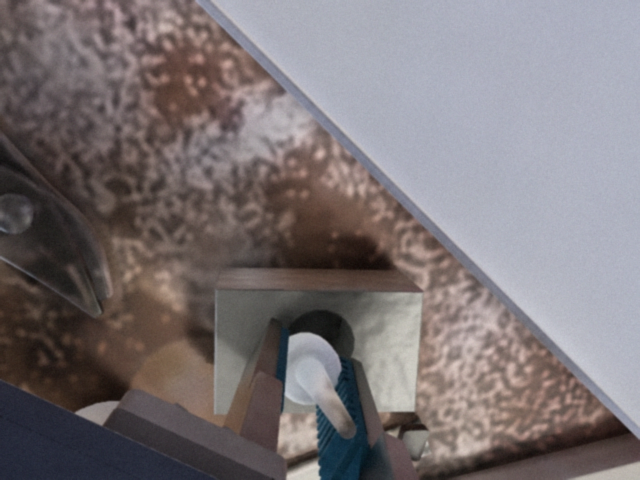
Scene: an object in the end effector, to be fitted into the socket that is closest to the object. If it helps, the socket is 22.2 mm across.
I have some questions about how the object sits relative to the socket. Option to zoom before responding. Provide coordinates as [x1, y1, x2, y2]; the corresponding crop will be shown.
[160, 220, 420, 480]
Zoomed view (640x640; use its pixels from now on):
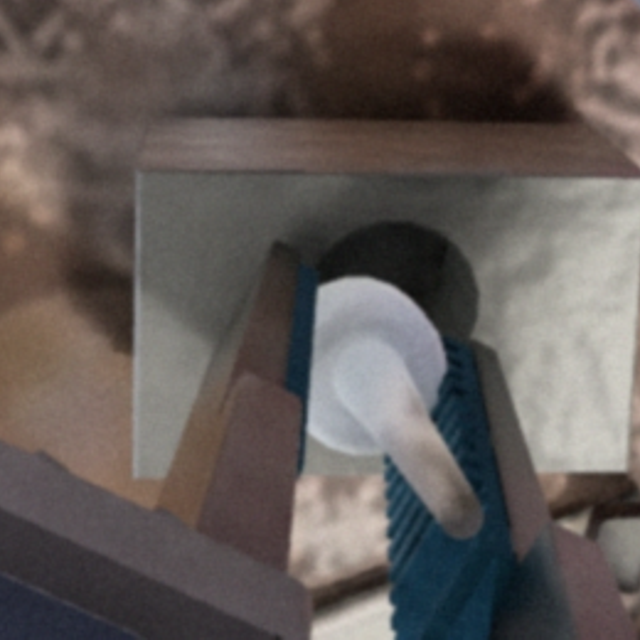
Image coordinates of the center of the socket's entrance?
[392, 305]
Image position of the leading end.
[353, 353]
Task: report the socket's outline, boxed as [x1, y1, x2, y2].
[305, 221, 479, 387]
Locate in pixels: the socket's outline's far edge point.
[412, 385]
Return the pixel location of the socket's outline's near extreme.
[372, 223]
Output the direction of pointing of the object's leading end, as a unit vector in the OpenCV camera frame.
[-0.14, 0.06, 0.99]
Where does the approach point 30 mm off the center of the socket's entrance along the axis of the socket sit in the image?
[422, 405]
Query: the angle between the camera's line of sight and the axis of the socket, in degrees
21
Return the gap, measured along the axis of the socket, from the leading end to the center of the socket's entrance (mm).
2
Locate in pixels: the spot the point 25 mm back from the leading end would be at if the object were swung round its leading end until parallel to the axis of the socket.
[371, 443]
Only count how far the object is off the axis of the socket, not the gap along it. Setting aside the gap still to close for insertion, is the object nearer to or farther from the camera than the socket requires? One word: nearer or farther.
farther
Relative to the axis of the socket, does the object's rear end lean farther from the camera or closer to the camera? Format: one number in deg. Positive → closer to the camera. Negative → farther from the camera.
+12
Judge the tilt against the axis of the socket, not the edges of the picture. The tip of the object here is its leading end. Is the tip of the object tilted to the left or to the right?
The tip is tilted to the left.
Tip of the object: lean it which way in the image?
Right
